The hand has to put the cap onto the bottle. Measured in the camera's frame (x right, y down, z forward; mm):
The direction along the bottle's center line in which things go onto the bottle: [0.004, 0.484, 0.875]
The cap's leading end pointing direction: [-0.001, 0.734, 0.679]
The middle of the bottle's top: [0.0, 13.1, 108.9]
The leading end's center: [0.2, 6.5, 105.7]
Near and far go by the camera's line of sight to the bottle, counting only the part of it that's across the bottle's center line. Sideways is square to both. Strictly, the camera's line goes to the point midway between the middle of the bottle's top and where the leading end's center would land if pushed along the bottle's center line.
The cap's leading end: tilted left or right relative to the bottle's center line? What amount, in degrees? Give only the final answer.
0°
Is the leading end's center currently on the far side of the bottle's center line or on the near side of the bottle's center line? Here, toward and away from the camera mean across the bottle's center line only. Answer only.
far side
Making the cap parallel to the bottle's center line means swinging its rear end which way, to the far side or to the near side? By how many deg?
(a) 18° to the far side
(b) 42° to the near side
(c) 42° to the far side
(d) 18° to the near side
d
